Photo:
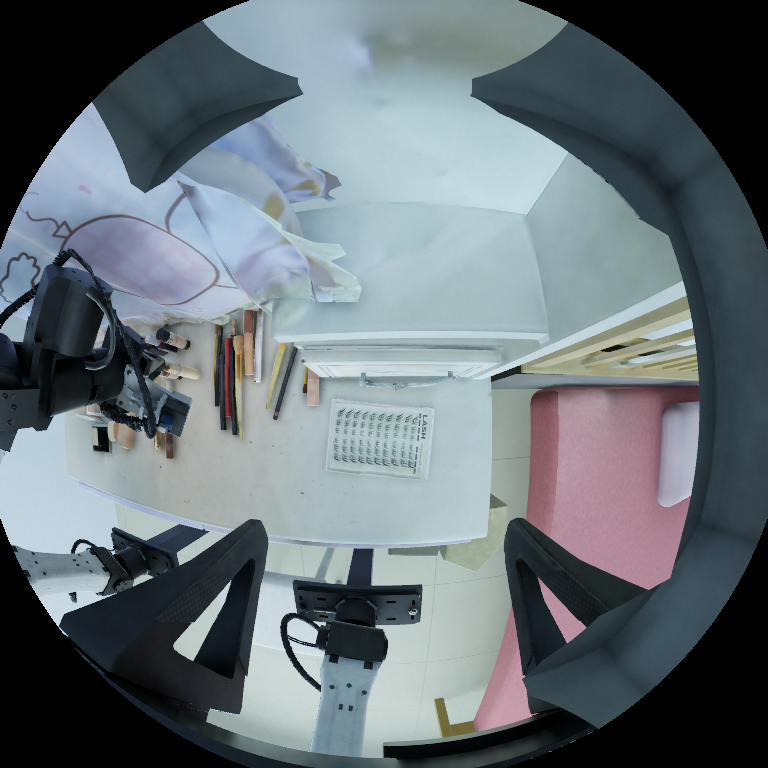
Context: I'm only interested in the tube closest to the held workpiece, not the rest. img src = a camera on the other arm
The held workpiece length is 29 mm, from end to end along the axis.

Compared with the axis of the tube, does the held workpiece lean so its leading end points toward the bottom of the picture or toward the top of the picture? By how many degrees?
Unclear from this view: probably between 15° up and 14° down. I'd look again from closer, or from another side.
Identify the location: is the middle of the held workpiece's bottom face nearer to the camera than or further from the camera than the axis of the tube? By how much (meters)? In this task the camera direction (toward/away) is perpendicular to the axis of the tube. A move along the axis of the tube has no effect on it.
Can't tell exactly from this view: somewhere between 0.0020 m nearer and 0.0080 m further. A closer look or another angle would help.
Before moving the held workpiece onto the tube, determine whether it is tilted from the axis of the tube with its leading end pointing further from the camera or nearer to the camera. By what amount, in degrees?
Can't tell exactly from this view: somewhere between 24° nearer and 5° further. A closer look or another angle would help.
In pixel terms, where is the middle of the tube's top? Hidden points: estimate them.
(167, 366)
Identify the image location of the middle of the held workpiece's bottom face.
(162, 365)
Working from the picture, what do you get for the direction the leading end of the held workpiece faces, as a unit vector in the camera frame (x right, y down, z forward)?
[0.19, 0.07, 0.98]
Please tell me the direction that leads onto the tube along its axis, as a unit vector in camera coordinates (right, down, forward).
[-0.01, 0.11, 0.99]
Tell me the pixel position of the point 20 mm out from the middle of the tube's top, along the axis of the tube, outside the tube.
(158, 364)
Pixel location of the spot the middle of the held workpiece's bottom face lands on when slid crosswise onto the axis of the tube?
(165, 366)
